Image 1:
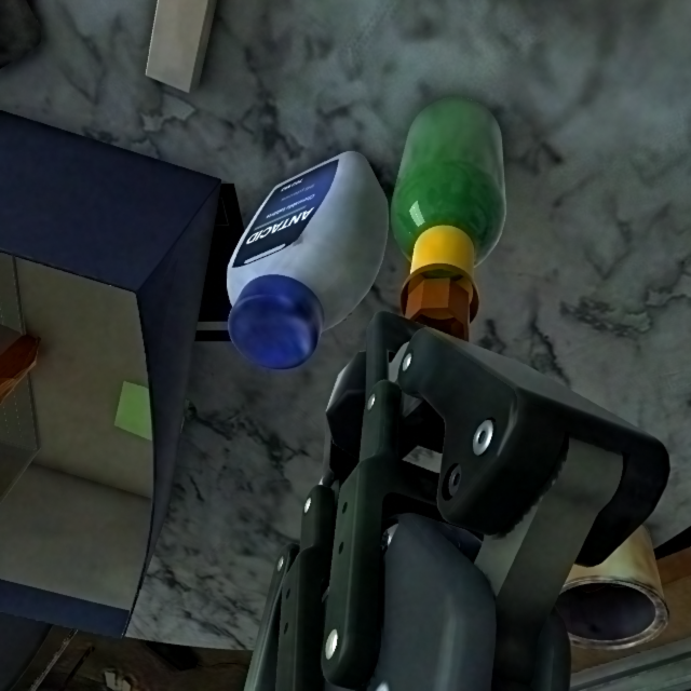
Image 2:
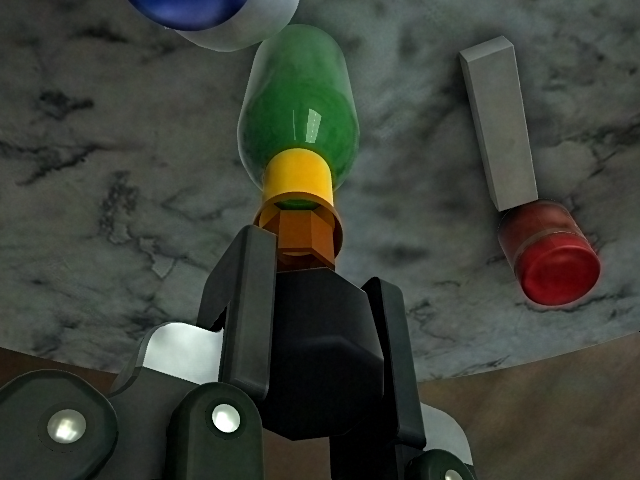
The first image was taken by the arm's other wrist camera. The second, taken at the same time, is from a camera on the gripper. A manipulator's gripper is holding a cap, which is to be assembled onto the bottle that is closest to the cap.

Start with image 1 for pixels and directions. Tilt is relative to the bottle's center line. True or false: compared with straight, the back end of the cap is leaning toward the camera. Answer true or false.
true
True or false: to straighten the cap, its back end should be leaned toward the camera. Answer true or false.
false
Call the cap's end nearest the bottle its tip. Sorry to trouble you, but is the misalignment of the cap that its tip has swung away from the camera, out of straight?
Yes
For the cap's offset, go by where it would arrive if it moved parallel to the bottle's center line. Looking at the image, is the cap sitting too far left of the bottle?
Yes
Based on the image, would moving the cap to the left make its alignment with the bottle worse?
Yes
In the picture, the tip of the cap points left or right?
right
